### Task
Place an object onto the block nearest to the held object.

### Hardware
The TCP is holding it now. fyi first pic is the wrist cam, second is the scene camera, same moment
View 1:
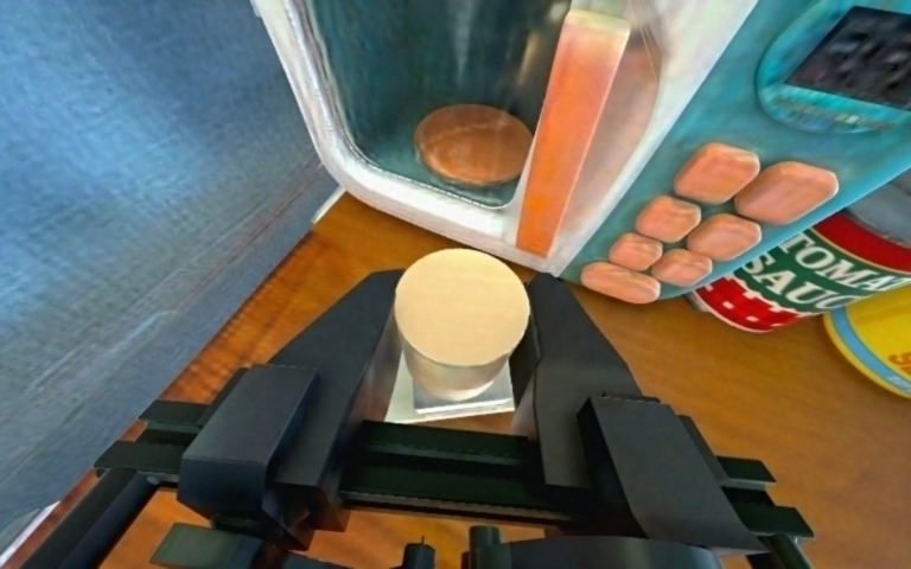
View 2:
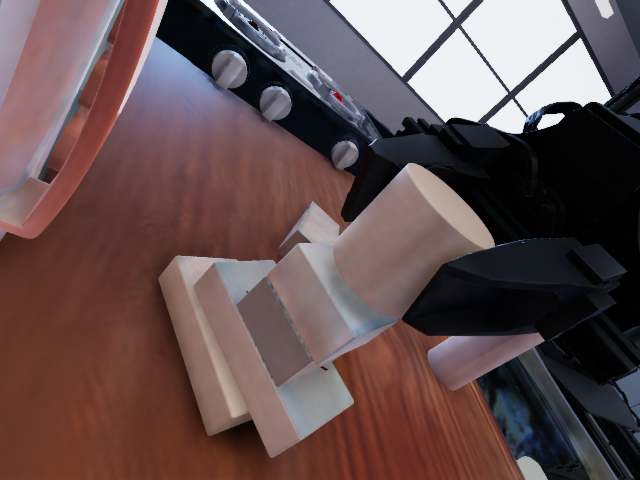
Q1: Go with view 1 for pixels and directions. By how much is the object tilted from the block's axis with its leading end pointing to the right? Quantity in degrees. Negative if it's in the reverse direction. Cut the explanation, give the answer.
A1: -1
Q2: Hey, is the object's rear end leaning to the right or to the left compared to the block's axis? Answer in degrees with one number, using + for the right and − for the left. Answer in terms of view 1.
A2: 1
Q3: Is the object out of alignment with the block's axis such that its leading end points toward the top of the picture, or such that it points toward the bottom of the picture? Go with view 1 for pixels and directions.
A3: down
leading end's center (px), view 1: (453, 349)
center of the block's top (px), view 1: (458, 355)
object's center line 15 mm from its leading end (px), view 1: (457, 328)
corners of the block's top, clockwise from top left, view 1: (409, 317), (497, 310), (514, 398), (413, 410)
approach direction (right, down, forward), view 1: [-0.05, 0.48, 0.88]
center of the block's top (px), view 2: (352, 283)
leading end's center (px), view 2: (373, 274)
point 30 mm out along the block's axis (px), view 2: (430, 218)
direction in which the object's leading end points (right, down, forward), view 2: [-0.59, 0.64, 0.49]
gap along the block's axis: 7.3 mm
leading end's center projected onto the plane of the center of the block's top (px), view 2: (355, 288)
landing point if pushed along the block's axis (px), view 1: (452, 355)
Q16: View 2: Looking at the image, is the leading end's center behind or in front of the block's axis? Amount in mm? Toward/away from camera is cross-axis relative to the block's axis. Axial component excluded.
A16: in front, 0.7 mm
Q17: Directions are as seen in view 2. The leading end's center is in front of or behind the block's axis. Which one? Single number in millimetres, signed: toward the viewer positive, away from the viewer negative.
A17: 0.7
